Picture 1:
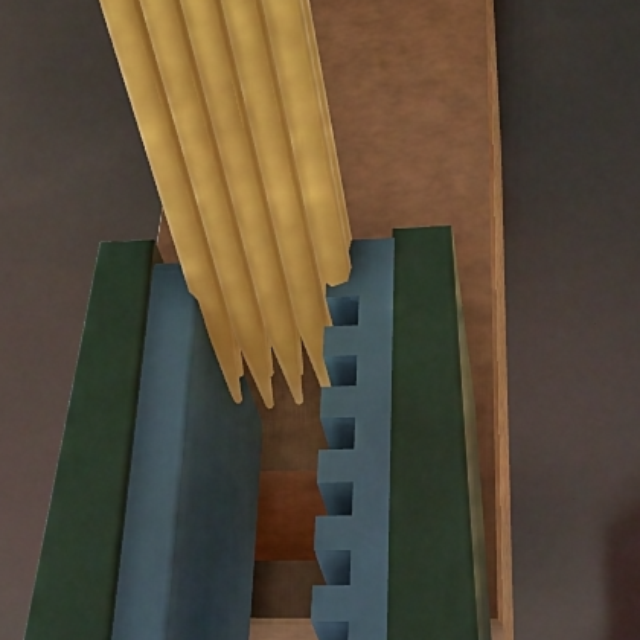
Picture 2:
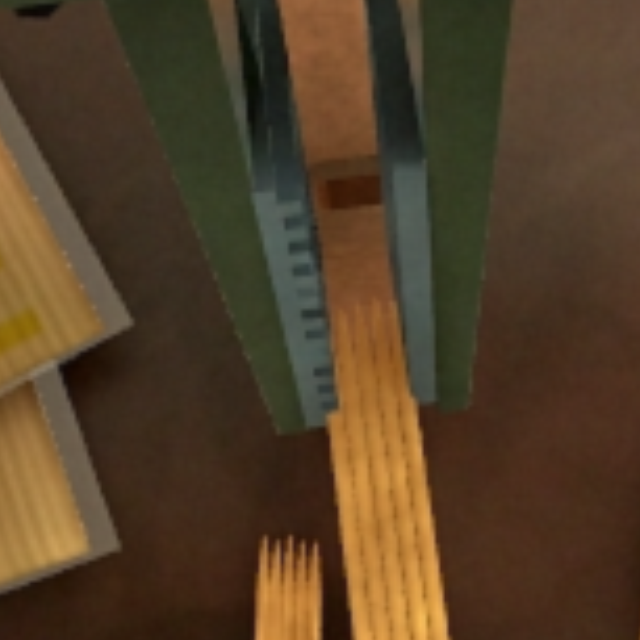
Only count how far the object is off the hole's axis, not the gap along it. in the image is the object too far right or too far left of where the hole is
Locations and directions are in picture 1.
too far right

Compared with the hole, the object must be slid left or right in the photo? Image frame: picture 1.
Left

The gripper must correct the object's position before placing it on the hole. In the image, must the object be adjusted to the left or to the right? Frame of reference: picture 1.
To the left
